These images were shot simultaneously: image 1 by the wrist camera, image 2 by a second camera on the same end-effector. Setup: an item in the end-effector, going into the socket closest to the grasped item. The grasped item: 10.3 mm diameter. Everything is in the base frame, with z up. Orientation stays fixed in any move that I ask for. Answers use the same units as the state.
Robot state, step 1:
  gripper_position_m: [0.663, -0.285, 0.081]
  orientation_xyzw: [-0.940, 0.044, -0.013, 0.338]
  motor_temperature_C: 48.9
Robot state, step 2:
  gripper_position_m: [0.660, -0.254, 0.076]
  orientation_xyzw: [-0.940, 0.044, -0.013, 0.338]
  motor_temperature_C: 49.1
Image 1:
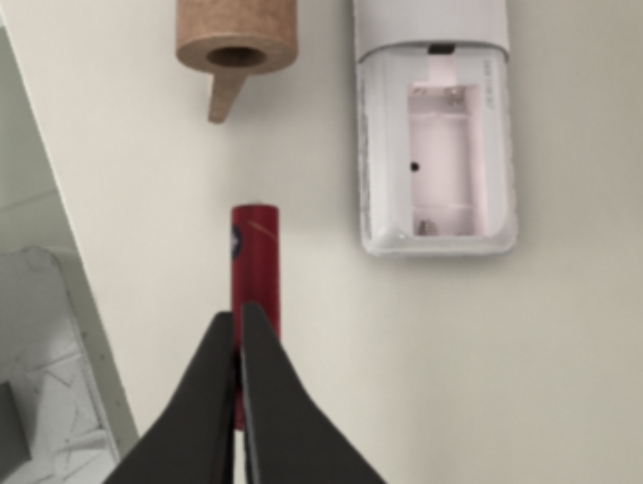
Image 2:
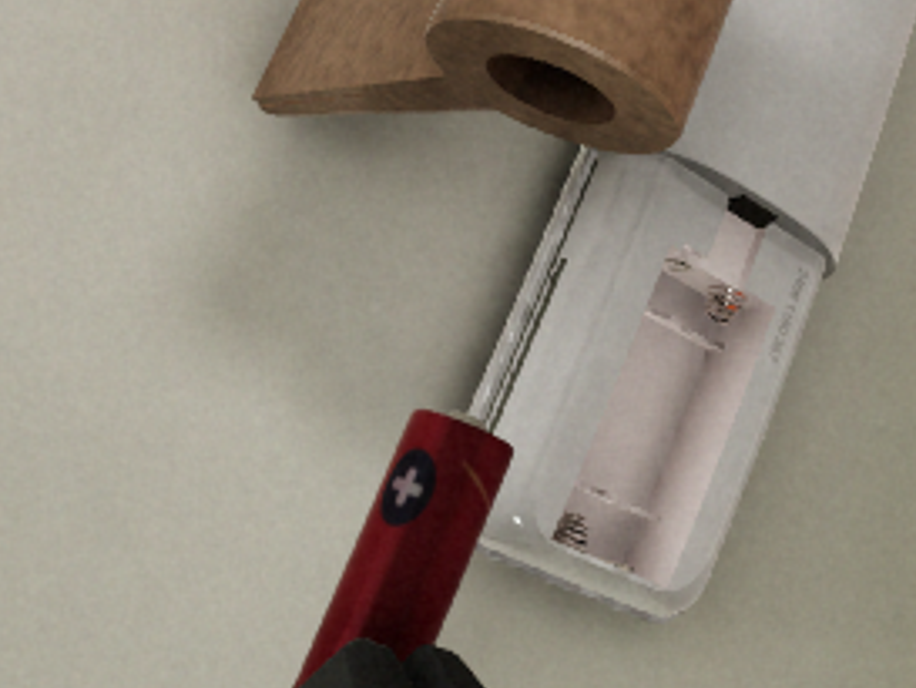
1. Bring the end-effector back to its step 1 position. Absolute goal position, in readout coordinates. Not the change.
[0.663, -0.285, 0.081]

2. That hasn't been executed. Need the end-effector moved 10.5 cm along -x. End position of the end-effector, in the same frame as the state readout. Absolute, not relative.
[0.555, -0.254, 0.076]
